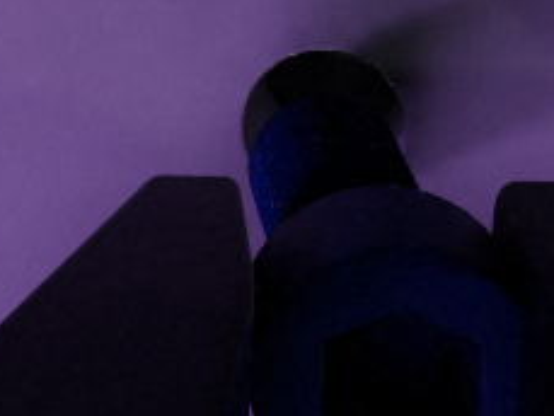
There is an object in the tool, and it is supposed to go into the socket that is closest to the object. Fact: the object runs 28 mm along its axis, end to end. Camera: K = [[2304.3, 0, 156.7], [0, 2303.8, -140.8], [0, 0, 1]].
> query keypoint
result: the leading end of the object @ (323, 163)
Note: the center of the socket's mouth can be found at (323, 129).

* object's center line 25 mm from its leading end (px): (366, 357)
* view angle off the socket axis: 17°
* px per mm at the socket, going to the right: 17.9
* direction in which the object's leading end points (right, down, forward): [-0.01, -0.21, 0.98]
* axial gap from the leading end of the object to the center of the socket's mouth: 4.0 mm
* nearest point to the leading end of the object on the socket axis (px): (320, 150)
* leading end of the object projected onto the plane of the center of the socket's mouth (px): (327, 141)
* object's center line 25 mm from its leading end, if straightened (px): (295, 335)
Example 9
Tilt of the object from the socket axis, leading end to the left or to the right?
left
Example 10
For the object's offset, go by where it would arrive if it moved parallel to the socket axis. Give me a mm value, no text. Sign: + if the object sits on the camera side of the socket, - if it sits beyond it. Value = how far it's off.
-0.7
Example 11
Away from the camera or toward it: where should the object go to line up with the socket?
Toward it
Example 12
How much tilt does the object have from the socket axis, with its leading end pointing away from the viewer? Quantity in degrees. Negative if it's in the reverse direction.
-1
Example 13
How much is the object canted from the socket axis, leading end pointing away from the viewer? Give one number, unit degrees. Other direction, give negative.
-1
